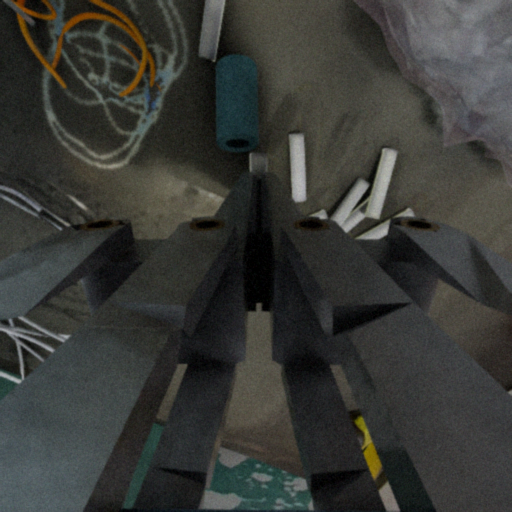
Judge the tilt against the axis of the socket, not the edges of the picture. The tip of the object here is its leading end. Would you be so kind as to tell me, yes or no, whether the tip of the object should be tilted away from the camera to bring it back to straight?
Yes
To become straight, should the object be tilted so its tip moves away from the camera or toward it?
It should be tilted so its tip moves away from the camera.
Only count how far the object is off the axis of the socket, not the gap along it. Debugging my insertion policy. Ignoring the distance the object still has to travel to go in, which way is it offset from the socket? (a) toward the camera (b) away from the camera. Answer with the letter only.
b
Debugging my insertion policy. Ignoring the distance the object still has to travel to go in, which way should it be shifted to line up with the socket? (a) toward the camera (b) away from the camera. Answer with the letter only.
a
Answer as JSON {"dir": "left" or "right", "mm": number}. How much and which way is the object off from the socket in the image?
{"dir": "right", "mm": 9.0}
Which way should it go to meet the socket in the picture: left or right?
Left
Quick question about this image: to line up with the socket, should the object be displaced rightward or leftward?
It should be displaced leftward.
